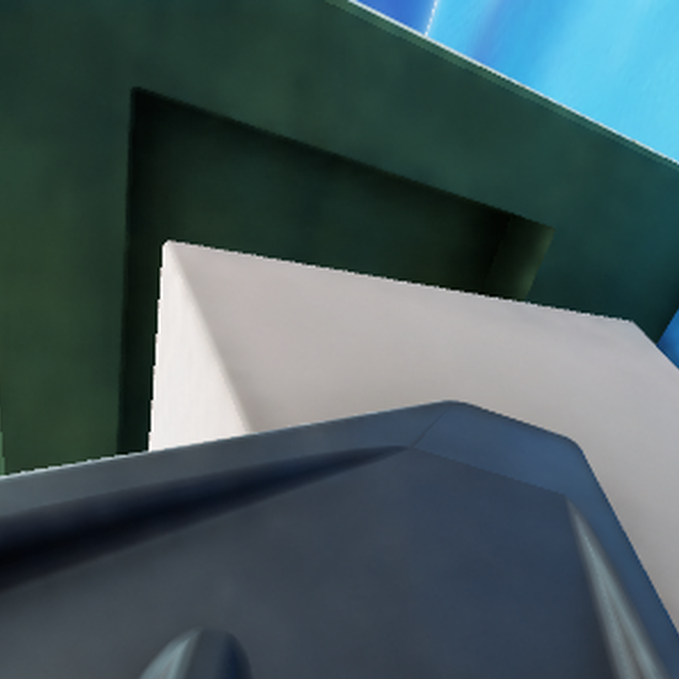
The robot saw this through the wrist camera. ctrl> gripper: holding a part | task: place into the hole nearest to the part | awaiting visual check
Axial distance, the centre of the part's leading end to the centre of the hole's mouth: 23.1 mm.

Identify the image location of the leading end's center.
[374, 480]
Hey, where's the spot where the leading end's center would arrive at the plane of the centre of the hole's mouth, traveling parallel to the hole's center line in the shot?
[320, 391]
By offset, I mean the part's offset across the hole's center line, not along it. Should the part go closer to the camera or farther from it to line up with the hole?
Closer
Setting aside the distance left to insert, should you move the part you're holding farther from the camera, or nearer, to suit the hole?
Nearer
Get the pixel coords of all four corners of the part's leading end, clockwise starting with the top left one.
[162, 236], [633, 320], [463, 581], [133, 629]
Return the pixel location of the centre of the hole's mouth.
[332, 375]
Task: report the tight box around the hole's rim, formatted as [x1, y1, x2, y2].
[112, 84, 557, 518]
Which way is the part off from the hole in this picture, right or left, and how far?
Left, 3.1 mm
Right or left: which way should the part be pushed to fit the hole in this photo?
It should be pushed to the right.
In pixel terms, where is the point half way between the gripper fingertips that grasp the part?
[387, 641]
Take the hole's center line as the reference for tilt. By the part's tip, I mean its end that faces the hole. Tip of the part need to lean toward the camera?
No
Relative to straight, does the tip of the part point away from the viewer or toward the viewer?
toward
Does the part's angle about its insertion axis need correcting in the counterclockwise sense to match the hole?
No.
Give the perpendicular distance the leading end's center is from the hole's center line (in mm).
3.4
